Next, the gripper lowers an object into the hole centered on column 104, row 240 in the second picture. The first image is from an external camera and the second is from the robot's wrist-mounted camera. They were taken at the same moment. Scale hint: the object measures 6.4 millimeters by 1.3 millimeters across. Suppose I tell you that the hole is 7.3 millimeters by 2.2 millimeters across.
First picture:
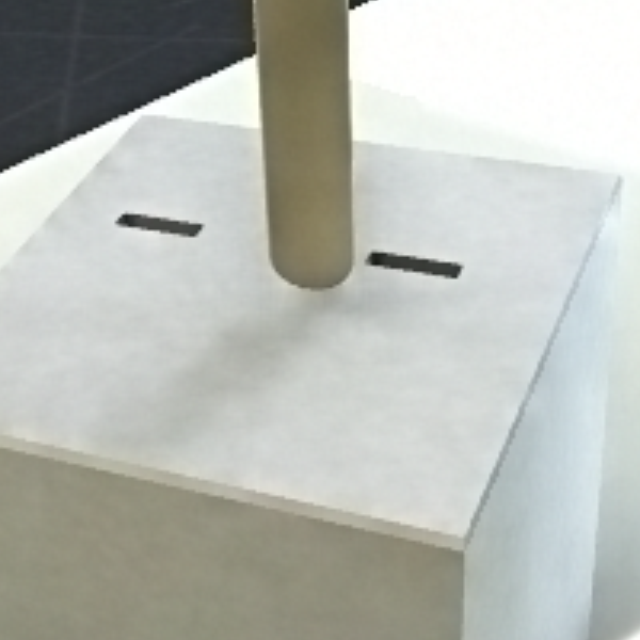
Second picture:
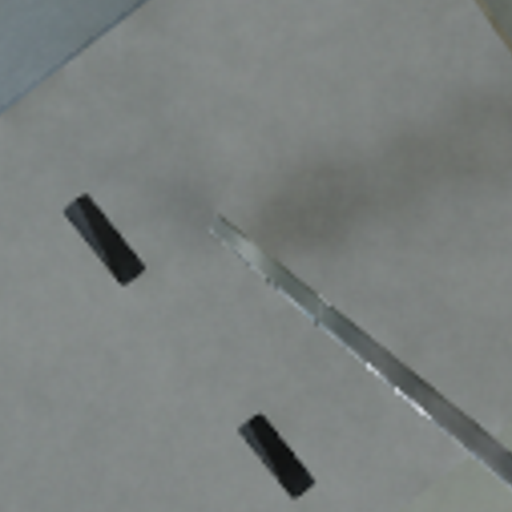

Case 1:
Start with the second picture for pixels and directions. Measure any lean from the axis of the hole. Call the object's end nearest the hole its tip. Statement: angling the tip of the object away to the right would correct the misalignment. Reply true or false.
true
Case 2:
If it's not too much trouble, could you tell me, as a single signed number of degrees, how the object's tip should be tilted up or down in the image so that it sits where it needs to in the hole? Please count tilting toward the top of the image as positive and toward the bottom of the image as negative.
+3°
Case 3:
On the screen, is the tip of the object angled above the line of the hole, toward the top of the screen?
No
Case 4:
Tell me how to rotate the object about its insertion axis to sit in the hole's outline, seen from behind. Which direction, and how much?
Clockwise, 10 degrees
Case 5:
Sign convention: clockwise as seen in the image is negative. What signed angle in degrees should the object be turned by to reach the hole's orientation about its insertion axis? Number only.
-10
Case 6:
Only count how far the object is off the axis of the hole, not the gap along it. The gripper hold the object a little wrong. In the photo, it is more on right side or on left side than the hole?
Right side
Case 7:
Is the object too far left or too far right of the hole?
right
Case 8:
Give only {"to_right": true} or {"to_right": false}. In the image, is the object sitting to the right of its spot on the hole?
{"to_right": true}
